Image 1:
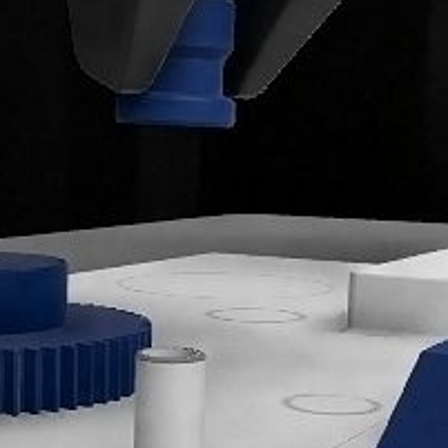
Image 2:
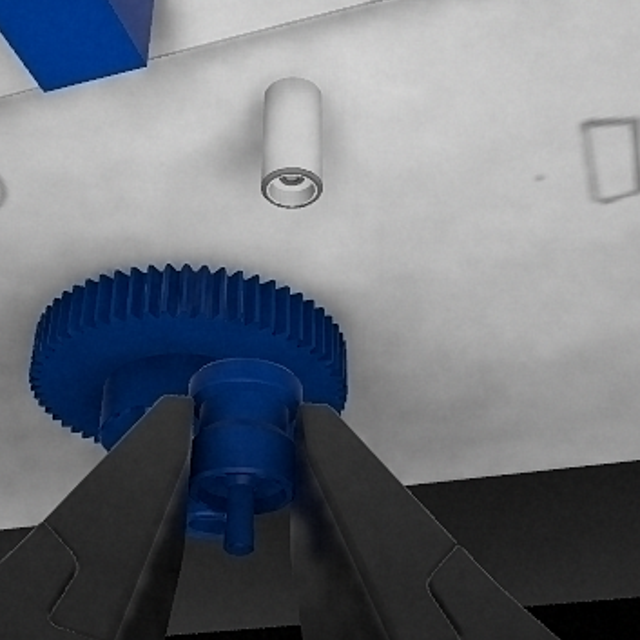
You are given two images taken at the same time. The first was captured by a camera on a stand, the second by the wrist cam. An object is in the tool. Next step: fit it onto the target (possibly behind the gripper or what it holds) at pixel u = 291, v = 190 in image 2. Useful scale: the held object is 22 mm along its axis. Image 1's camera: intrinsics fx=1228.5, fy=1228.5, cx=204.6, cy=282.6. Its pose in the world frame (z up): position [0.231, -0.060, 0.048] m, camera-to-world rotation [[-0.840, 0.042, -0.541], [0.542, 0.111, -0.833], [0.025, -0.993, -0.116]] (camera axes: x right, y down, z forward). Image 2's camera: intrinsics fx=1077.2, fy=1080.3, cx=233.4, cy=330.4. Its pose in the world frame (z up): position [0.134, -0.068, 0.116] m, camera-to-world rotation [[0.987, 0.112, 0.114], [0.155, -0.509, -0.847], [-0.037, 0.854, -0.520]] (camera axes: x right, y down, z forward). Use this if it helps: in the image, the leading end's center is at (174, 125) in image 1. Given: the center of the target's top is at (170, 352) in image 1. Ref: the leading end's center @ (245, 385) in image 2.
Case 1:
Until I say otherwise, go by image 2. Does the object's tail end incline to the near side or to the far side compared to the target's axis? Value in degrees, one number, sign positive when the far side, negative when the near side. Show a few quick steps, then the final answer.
Leading end at (245, 385)
20 mm back along its center line: (239, 532)
If it were straight, that would be at (240, 534)
The difference has a component of 1.5 px to the near side
At about 3.05 px/mm, that's 1.5 / 3.05 = 0.5 mm
Its tail end leans asin(0.5 / 20) = 1° that way, so its leading end points to the far side
Final answer: -1

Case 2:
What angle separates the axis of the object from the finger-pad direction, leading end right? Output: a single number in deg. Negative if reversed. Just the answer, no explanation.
0

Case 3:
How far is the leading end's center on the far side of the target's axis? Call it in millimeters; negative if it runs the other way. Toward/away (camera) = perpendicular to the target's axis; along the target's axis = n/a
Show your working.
Image 2: leading end at (245, 385), target at (291, 190)
Image 1: leading end at (174, 125), target at (170, 352)
Let g be the gap along the axis, d the offset away from image 2's camera, and s the offset to the right in image 2
s ≈ -5.5 mm
In image 2 it looks 24.7 mm out along the axis: 0.78 g + 0.63 d + 0.01 s = 24.7
In image 1 it looks 27.7 mm out along the axis: 0.99 g + 0.13 d - 0.11 s = 27.7
Solving: g = 26.5 mm, d = 6.5 mm
Final answer: 6.5

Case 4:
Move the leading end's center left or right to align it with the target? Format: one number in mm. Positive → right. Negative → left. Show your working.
Leading end at (245, 385), target at (291, 190)
Gap along the axis ≈ 26.6 mm
Pushed straight on, it lands at (251, 219)
Its miss has a component of 39.6 px left
Scale that way ≈ 7.22 px/mm
Offset = 39.6 / 7.22 = 5.5 mm
Final answer: 5.5

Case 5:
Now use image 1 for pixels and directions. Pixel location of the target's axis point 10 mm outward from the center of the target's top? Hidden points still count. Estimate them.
(172, 267)

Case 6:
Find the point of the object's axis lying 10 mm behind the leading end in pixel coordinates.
(178, 41)

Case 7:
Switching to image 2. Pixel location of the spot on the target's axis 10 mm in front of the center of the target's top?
(291, 250)

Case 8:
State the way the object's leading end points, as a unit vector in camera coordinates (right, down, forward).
[0.04, -0.84, 0.54]

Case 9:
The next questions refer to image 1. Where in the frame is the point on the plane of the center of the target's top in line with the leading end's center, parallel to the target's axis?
(169, 340)
